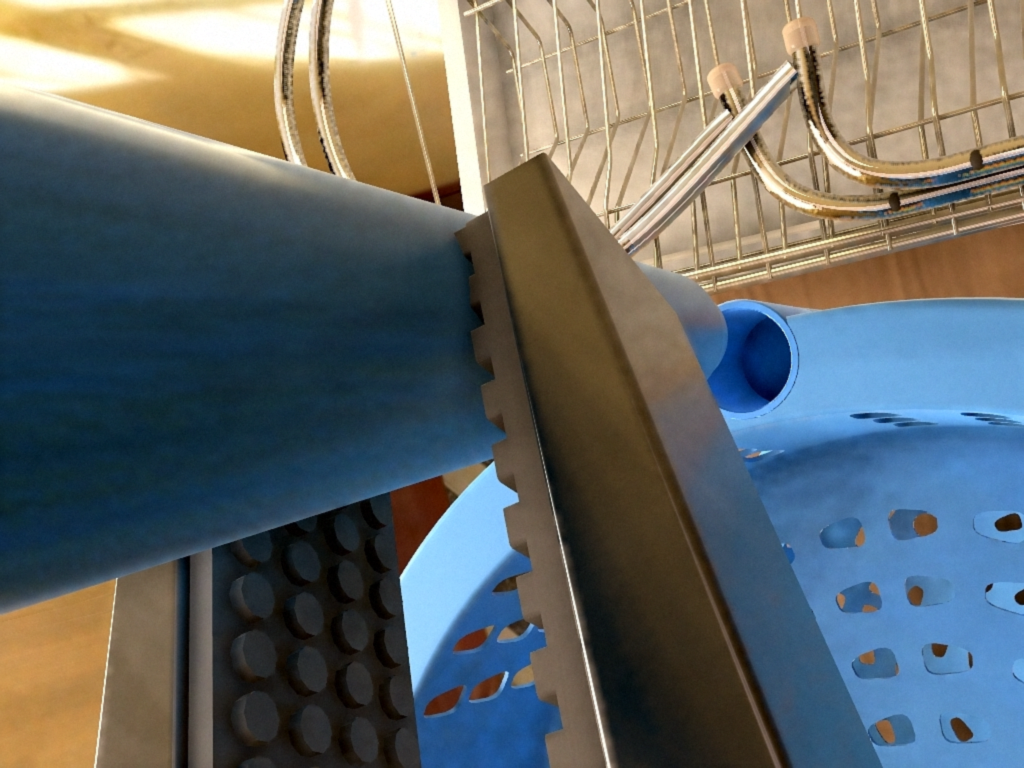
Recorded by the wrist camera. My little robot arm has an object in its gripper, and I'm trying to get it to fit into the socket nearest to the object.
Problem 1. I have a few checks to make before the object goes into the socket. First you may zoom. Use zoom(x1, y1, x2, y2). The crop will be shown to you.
zoom(590, 210, 860, 480)
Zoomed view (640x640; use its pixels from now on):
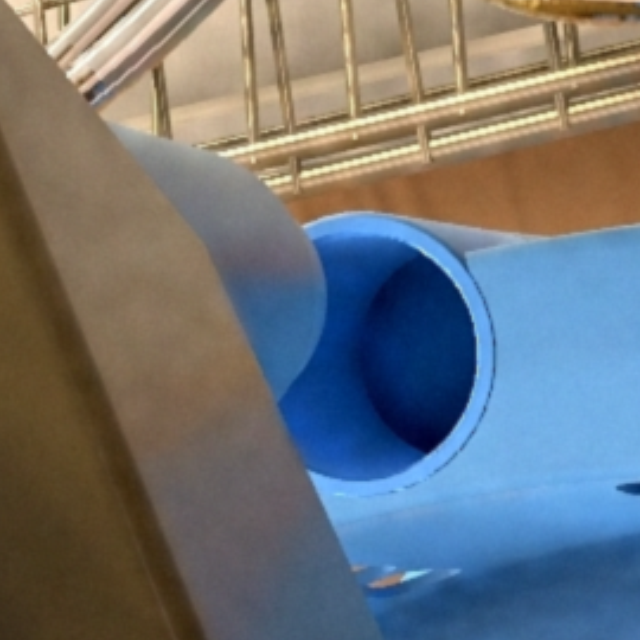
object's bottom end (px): [212, 299]
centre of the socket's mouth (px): [355, 356]
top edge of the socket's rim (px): [355, 233]
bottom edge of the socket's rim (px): [355, 478]
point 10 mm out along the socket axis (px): [307, 357]
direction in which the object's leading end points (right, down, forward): [0.36, -0.05, 0.93]
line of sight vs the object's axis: 11.4 deg
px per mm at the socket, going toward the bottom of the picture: 12.6
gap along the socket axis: 17 mm
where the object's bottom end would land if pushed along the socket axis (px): [297, 301]
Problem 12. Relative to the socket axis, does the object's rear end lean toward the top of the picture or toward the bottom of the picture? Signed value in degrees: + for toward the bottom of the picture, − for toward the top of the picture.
0.8
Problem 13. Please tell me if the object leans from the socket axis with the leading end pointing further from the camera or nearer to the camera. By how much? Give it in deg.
12.6 deg further
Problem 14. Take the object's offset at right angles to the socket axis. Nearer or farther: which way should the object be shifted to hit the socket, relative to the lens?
Nearer
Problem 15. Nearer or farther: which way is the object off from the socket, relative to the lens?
Farther
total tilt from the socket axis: 12.6 deg
